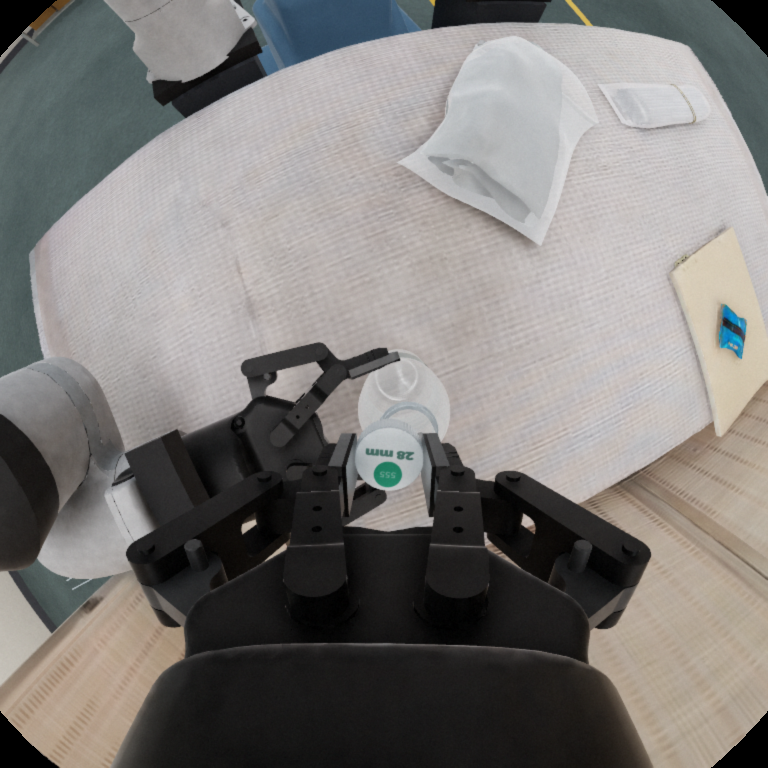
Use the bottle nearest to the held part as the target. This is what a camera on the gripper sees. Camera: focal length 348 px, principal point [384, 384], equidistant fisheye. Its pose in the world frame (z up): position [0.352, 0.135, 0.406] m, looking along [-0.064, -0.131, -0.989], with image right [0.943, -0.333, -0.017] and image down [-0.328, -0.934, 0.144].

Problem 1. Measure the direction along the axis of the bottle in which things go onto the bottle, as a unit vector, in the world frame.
[0.00, 0.00, -1.00]

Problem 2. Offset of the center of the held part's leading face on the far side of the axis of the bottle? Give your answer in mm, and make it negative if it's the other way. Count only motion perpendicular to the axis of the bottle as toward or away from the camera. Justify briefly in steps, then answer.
Leading end at [389, 450], bottle at [409, 441]
Gap along the axis ≈ 4.2 mm
Pushed straight on, it lands at [389, 447]
Its miss has a component of 3.7 px further from the camera
Scale that way ≈ 1.98 px/mm
Offset = 3.7 / 1.98 = 1.9 mm
Final answer: 1.9

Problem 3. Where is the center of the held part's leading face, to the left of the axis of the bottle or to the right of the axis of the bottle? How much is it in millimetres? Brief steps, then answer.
Leading end at [389, 450], bottle at [409, 441]
Gap along the axis ≈ 4.2 mm
Pushed straight on, it lands at [389, 447]
Its miss has a component of 20.8 px to the left
Scale that way ≈ 2.09 px/mm
Offset = 20.8 / 2.09 = 10.0 mm
Final answer: Left, 10.0 mm

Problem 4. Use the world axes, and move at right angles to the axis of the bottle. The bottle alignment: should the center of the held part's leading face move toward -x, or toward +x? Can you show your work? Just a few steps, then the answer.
Move to the right ≈ 10.0 mm, along [0.97, -0.25, 0.00]
Move further from the camera ≈ -1.9 mm, along [-0.25, -0.97, 0.00]
x: 10.0 × 0.97 + -1.9 × -0.25 = 10.2 mm
Final answer: +x

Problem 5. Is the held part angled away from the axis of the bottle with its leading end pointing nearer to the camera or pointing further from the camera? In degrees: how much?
0°

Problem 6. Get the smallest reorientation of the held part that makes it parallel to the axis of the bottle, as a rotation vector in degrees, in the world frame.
[0, 0, 0]

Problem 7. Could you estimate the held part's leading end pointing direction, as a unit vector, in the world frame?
[-0.01, 0.00, -1.00]
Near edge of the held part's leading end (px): [386, 418]
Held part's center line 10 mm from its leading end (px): [389, 457]
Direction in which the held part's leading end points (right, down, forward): [0.01, -0.14, 0.99]
